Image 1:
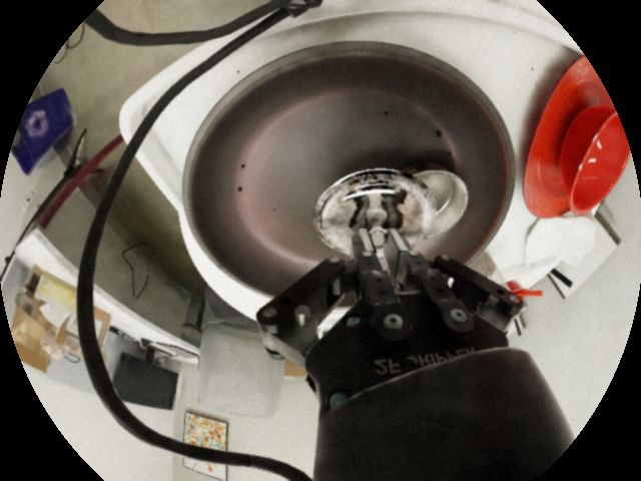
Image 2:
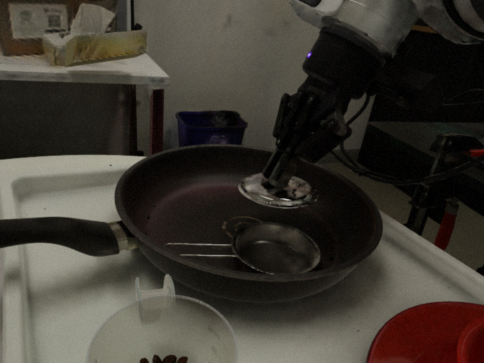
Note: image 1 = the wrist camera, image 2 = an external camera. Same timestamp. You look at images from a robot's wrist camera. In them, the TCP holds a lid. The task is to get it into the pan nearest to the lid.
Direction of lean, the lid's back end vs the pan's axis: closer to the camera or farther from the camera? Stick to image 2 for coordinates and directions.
farther

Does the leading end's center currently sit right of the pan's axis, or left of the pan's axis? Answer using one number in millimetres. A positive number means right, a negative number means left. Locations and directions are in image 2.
32

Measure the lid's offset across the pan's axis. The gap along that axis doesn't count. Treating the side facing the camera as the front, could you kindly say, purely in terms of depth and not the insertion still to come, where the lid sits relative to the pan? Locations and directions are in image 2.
Behind it
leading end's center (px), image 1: [375, 220]
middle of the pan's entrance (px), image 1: [359, 242]
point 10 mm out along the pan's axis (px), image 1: [361, 251]
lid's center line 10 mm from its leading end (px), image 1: [376, 230]
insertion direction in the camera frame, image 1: [-0.01, -0.77, 0.64]
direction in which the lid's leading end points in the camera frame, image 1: [0.07, -0.78, 0.63]
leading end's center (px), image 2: [277, 190]
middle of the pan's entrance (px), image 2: [250, 191]
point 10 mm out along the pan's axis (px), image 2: [251, 183]
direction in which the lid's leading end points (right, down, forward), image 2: [-0.08, 0.92, 0.38]
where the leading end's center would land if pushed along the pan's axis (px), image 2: [277, 193]
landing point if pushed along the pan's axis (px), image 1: [374, 216]

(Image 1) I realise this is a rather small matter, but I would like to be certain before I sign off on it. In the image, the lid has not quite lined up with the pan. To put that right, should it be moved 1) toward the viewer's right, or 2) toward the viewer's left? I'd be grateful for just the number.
2

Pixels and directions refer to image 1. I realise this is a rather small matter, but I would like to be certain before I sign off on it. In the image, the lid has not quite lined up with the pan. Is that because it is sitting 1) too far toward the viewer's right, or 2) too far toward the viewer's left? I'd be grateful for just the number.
1

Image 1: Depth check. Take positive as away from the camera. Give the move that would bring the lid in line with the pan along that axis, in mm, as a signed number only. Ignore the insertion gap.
+28

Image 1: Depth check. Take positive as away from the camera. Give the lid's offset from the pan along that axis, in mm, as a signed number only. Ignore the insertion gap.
-28
